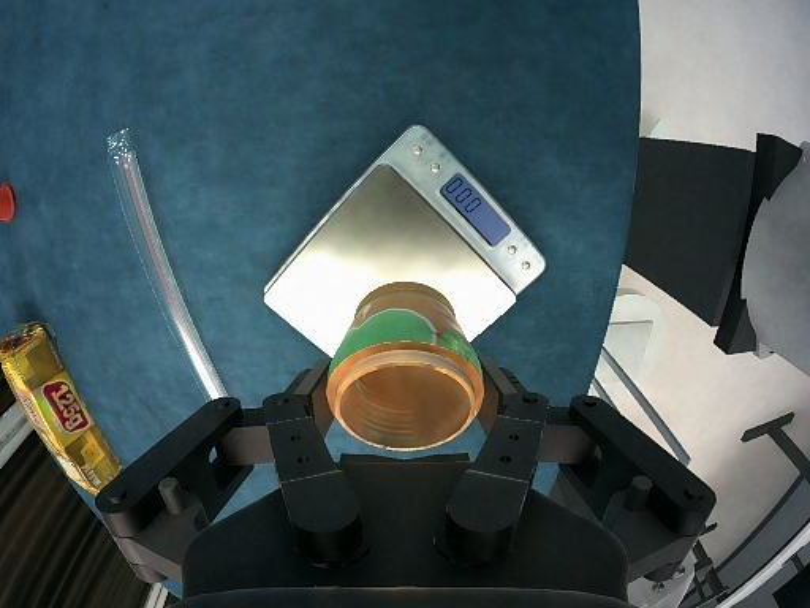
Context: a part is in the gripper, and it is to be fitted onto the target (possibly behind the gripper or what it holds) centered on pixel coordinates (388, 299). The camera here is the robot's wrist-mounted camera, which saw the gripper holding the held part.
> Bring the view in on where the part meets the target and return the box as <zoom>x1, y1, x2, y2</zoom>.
<zoom>160, 60, 610, 510</zoom>
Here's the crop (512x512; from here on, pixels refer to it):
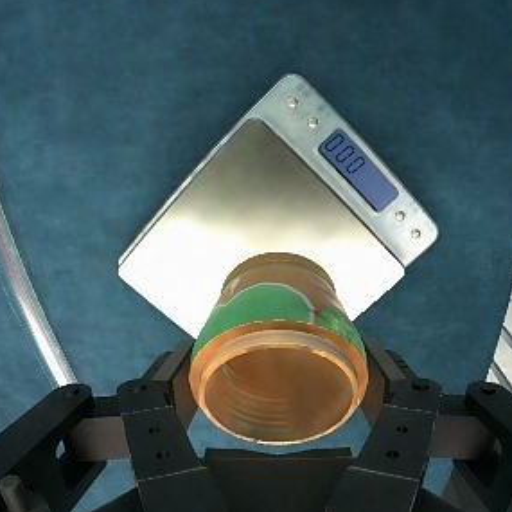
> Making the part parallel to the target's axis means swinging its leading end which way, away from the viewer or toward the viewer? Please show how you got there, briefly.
If it were straight, the part would be seen about 28° from end-on
It's seen about 38° from end-on
Its back end leans 38 - 28 = 10° away from the viewer, so its leading end points toward the viewer
Answer: away
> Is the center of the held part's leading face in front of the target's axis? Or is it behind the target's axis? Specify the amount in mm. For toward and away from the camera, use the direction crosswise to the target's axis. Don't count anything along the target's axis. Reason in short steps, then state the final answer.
Leading end at (278, 301), target at (259, 272)
Gap along the axis ≈ 19.9 mm
Pushed straight on, it lands at (277, 280)
Its miss has a component of 7.7 px away from the viewer
Scale that way ≈ 2.03 px/mm
Offset = 7.7 / 2.03 = 3.8 mm
Answer: behind, 3.8 mm
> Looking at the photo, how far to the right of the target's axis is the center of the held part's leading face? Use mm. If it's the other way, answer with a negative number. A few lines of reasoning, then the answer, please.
Leading end at (278, 301), target at (259, 272)
Gap along the axis ≈ 19.9 mm
Pushed straight on, it lands at (277, 280)
Its miss has a component of 18.1 px to the right
Scale that way ≈ 2.23 px/mm
Offset = 18.1 / 2.23 = 8.1 mm
Answer: 8.1
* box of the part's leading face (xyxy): [219, 250, 336, 344]
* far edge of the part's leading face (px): (276, 344)
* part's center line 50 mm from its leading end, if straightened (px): (279, 378)
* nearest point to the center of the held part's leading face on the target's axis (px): (258, 292)
